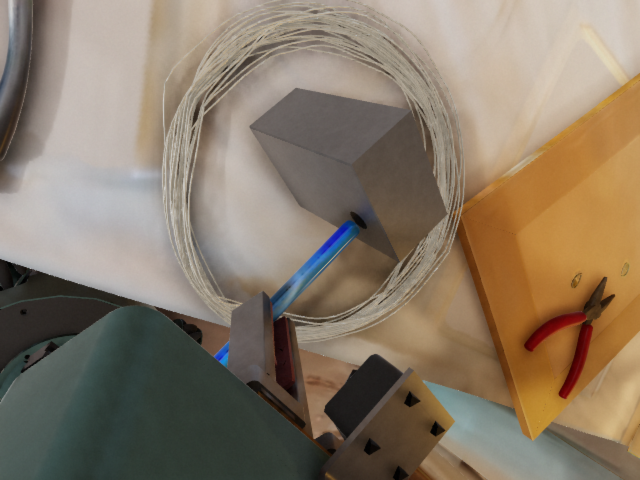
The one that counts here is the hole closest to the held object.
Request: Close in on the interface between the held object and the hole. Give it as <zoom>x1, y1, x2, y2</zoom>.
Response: <zoom>280, 180, 380, 280</zoom>
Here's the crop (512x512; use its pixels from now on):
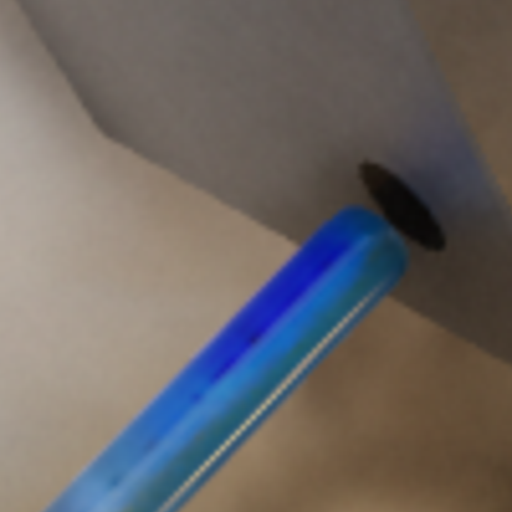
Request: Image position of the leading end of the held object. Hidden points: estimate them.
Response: (385, 228)
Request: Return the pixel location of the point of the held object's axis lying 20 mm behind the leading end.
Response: (241, 375)
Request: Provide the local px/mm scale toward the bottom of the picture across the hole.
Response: 10.7
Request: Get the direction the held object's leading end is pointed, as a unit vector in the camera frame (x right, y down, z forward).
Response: [0.69, -0.69, 0.22]
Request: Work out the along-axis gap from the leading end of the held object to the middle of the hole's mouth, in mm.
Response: 1.4
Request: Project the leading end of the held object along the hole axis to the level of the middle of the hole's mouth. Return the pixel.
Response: (395, 219)
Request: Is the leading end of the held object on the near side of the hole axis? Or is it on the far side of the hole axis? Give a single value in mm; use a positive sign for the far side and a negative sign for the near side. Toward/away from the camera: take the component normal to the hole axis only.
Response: +4.1
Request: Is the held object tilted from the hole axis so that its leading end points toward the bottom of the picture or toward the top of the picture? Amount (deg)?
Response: 2° up
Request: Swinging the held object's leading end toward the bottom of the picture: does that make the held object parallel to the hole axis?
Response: Yes
